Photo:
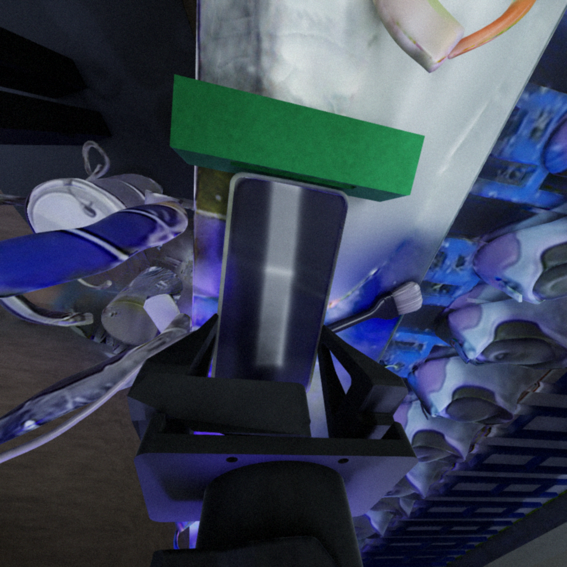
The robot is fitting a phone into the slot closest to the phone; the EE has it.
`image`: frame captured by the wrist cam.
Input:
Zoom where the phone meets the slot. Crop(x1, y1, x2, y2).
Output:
crop(120, 90, 450, 420)
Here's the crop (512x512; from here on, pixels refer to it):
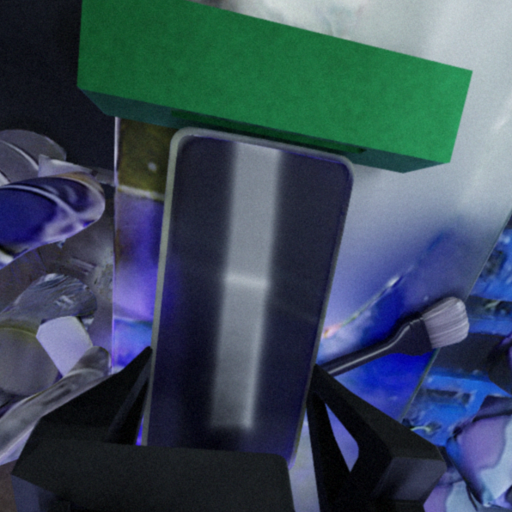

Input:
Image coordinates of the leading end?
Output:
(268, 141)

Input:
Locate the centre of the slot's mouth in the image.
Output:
(270, 133)

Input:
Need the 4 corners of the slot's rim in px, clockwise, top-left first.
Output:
(169, 109), (368, 149), (358, 153), (172, 116)

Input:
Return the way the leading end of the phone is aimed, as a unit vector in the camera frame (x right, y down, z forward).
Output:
[0.16, -0.96, -0.24]

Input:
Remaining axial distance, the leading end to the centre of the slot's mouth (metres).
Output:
0.0019 m

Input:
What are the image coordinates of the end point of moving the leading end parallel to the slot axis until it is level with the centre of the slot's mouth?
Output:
(269, 136)

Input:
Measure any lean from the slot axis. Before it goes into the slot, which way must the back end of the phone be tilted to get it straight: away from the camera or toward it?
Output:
The back end must be tilted 3° toward the camera.

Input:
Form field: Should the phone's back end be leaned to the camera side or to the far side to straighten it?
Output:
The back end should be leaned 3° to the camera side.

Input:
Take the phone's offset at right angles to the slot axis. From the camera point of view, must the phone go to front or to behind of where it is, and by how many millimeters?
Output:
To front, 6.3 mm

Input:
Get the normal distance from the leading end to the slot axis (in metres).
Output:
0.0063 m
